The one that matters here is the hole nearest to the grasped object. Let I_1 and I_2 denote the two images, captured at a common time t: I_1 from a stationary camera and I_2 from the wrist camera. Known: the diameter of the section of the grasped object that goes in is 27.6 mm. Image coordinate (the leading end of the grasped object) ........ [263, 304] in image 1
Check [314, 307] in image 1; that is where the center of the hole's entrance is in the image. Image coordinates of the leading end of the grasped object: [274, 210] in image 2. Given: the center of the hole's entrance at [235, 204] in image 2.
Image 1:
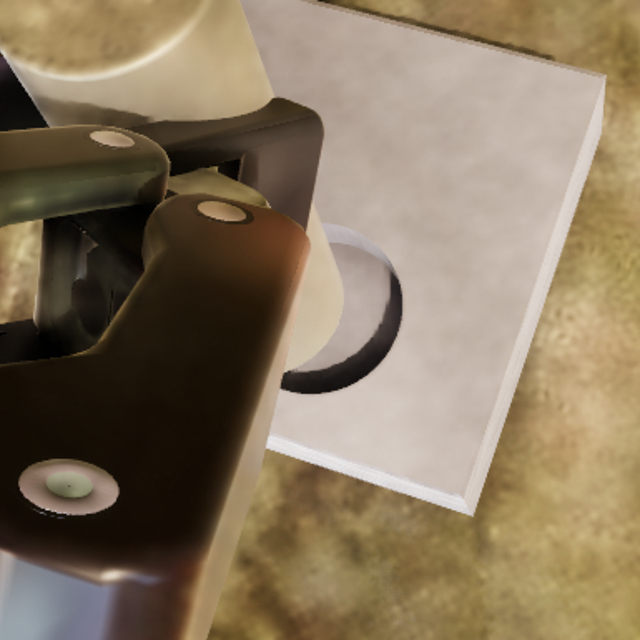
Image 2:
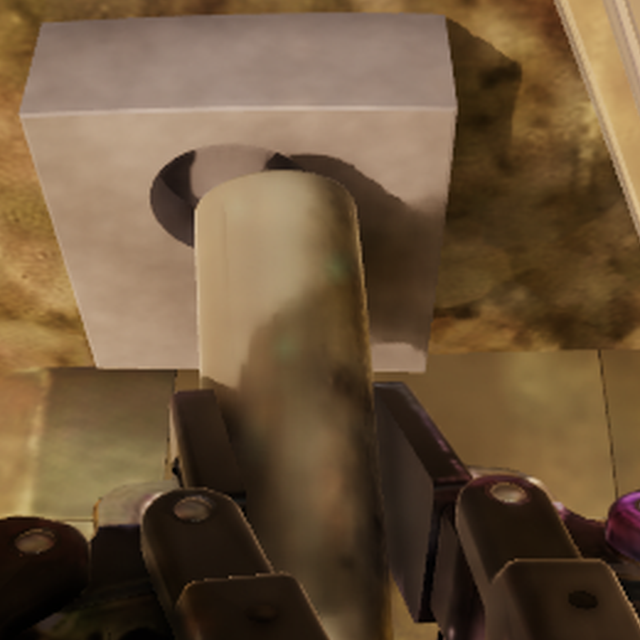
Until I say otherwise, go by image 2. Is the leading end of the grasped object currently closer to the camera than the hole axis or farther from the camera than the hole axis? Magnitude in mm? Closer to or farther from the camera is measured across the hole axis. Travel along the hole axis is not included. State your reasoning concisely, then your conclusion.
Image 2: leading end at [274, 210], hole at [235, 204]
Image 1: leading end at [263, 304], hole at [314, 307]
Let g be the gap along the axis, d the offset away from image 2's camera, and s the offset to the right in image 2
s ≈ 6.8 mm
In image 2 it looks 0.7 mm out along the axis: 0.75 g + 0.66 d - 0.02 s = 0.7
In image 1 it looks -6.7 mm across the axis (right is positive): 0.85 d - 0.53 s = -6.7
Solving: g = 4.3 mm, d = -3.6 mm
Answer: closer, 3.6 mm

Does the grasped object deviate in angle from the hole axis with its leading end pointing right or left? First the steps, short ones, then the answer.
Leading end at [274, 210]
50 mm back along its center line: [293, 493]
If it were straight, that would be at [263, 470]
The difference has a component of 33.7 px right
At about 6.66 px/mm, that's 33.7 / 6.66 = 5.1 mm
Its back end leans asin(5.1 / 50) = 6° that way, so its leading end points left
Answer: left

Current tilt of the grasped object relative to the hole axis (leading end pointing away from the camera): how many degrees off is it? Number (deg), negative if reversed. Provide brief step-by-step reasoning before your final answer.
If it were straight, the grasped object would be seen about 49° from end-on
It's seen about 59° from end-on
Its back end leans 59 - 49 = 10° farther from the camera, so its leading end points closer to the camera
Answer: -10
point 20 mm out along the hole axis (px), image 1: [289, 271]
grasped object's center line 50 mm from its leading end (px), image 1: [173, 126]
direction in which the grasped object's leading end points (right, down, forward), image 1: [0.15, 0.40, 0.90]
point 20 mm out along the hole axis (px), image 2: [229, 294]
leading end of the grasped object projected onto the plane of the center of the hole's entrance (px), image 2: [275, 192]
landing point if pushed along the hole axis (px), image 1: [269, 312]

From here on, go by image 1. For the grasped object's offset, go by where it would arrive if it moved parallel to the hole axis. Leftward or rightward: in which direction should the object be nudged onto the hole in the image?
Rightward

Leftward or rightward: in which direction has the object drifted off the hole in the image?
Leftward
